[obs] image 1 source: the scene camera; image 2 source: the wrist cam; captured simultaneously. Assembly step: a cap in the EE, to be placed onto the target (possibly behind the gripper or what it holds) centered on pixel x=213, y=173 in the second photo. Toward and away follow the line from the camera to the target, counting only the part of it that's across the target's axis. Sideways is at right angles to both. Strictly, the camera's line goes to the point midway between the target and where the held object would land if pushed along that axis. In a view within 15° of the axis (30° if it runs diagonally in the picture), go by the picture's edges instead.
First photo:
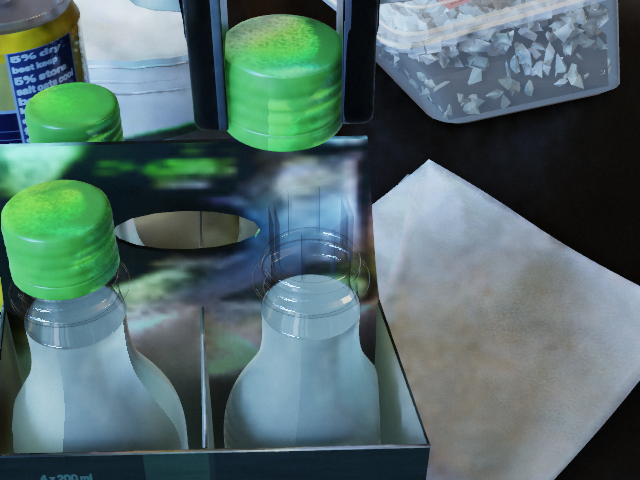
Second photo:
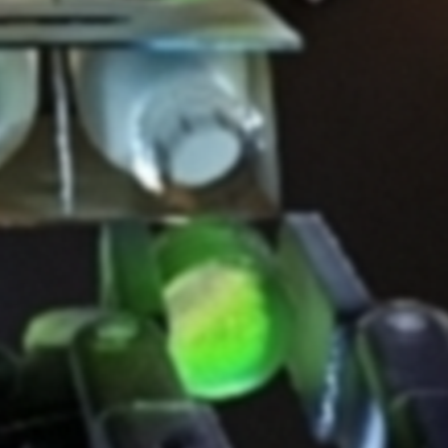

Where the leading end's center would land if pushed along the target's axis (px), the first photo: (284, 236)
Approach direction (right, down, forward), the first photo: [-0.01, 0.79, 0.61]
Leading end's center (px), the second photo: (204, 283)
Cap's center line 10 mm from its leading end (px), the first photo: (282, 75)

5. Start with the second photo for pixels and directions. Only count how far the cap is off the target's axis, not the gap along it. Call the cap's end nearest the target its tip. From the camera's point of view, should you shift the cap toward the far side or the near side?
The near side
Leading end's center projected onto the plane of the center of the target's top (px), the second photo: (179, 220)

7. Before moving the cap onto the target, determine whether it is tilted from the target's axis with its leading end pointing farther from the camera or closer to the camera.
Closer

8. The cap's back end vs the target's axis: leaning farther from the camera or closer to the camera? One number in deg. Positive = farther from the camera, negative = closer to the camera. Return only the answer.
3
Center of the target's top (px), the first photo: (311, 210)
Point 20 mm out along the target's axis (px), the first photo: (311, 138)
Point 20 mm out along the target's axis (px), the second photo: (231, 206)
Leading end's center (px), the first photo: (282, 116)
